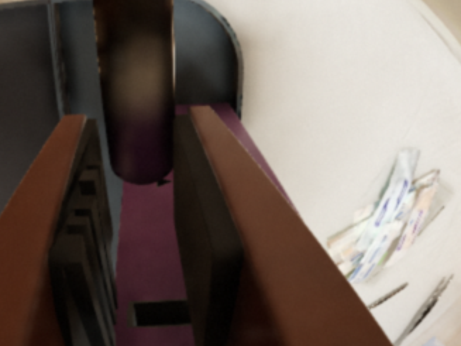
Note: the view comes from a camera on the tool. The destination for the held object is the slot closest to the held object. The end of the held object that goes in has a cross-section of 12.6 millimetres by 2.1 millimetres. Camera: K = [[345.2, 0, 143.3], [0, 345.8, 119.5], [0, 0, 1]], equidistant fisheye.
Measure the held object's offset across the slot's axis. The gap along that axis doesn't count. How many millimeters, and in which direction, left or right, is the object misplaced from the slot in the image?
4.8 mm, left
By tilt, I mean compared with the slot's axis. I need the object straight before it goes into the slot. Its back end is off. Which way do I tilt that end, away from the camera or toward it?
Away from the camera.
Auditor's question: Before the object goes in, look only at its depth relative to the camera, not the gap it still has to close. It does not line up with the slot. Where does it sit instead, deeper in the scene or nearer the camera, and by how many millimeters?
Deeper in the scene, 15.0 mm
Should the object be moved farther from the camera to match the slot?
No
